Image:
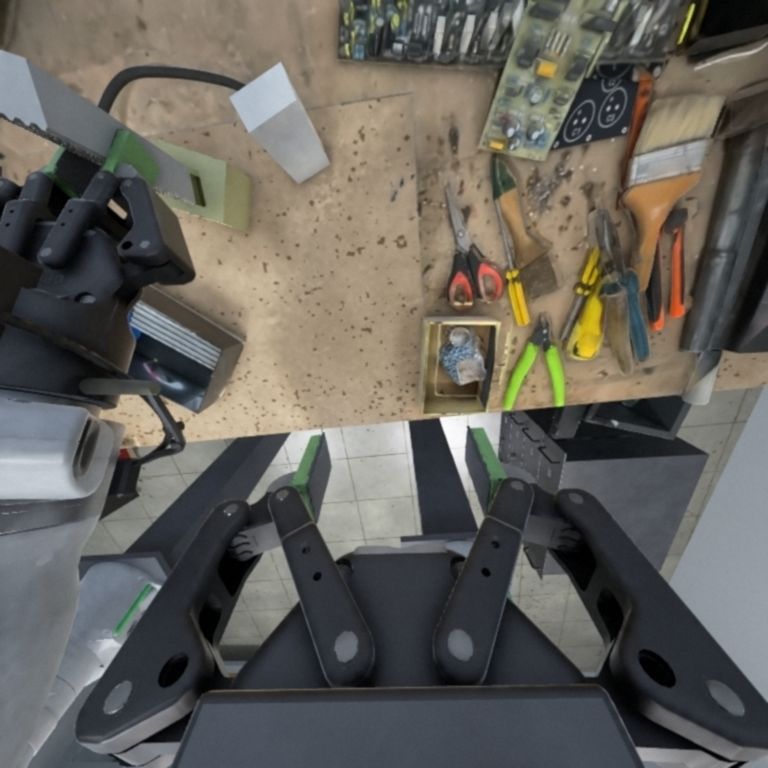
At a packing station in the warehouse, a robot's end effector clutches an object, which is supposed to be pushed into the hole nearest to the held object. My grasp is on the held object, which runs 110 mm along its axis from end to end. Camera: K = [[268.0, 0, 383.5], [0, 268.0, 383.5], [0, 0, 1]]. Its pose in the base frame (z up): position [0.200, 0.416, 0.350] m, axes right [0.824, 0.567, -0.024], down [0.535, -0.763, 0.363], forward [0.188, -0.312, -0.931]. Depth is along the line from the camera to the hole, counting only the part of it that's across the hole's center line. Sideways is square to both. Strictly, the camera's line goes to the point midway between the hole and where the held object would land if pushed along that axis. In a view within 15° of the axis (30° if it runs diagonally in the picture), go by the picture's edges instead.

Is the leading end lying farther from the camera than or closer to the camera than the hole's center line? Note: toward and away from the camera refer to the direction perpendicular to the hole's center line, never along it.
closer

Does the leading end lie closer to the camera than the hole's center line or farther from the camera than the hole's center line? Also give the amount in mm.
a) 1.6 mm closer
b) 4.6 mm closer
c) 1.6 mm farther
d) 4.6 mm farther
b

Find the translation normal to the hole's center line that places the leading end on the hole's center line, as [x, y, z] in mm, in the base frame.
[-4.8, 0.8, 0.0]

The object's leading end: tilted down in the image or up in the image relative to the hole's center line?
down

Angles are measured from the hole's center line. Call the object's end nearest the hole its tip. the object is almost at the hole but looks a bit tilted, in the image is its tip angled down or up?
its tip is angled down.

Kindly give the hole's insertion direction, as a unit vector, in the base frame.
[0.00, 0.00, -1.00]

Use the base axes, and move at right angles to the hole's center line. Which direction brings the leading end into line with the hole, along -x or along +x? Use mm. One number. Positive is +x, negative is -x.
-4.8

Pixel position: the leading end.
(175, 181)

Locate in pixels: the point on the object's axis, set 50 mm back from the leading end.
(122, 151)

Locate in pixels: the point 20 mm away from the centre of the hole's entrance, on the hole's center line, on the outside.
(170, 177)

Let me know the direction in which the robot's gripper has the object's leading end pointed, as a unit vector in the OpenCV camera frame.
[0.01, -0.30, 0.96]

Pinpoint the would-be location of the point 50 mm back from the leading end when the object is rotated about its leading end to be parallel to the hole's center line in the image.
(122, 157)

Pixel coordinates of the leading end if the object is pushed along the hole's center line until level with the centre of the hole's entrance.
(191, 188)
